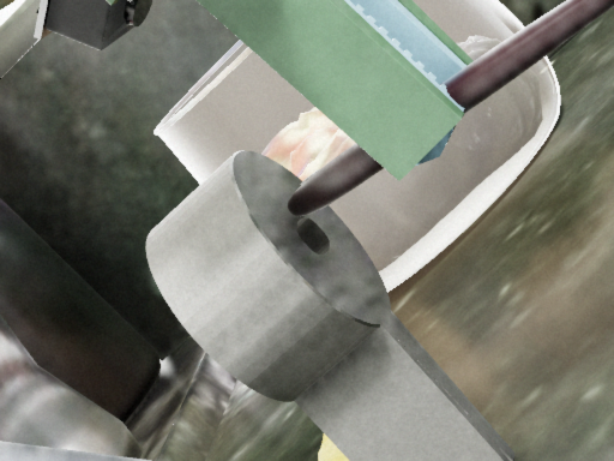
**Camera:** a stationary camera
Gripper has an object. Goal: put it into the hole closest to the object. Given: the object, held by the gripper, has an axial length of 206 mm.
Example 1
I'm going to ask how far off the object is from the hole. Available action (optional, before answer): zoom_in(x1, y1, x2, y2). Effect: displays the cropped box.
zoom_in(200, 120, 370, 290)
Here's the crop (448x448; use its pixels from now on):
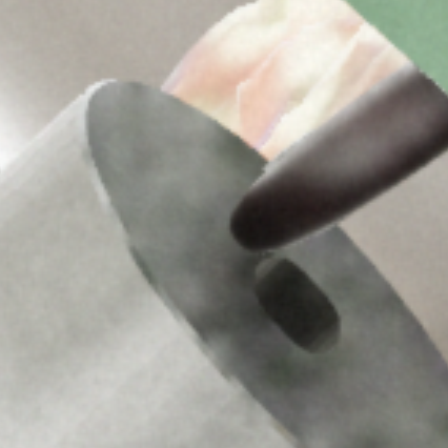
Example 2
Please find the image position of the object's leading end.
(245, 231)
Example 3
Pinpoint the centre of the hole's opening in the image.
(297, 304)
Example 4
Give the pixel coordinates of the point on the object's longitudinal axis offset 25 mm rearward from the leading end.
(428, 105)
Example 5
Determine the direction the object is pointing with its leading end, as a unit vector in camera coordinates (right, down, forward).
[-0.72, 0.48, 0.50]
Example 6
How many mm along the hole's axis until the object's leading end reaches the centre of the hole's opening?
1.7 mm
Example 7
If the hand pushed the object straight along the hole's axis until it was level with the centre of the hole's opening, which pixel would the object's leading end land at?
(233, 241)
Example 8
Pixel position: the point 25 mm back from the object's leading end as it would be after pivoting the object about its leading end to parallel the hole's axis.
(425, 68)
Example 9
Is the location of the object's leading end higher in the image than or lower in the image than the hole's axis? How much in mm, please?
Higher, 9.0 mm
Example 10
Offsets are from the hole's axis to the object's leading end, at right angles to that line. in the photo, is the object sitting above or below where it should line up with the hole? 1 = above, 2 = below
1
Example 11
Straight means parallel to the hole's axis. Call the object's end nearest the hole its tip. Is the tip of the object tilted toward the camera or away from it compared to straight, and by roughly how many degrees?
Away from the camera, 13°
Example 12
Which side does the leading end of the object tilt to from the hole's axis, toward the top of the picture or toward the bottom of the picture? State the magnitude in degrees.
Up, 7°
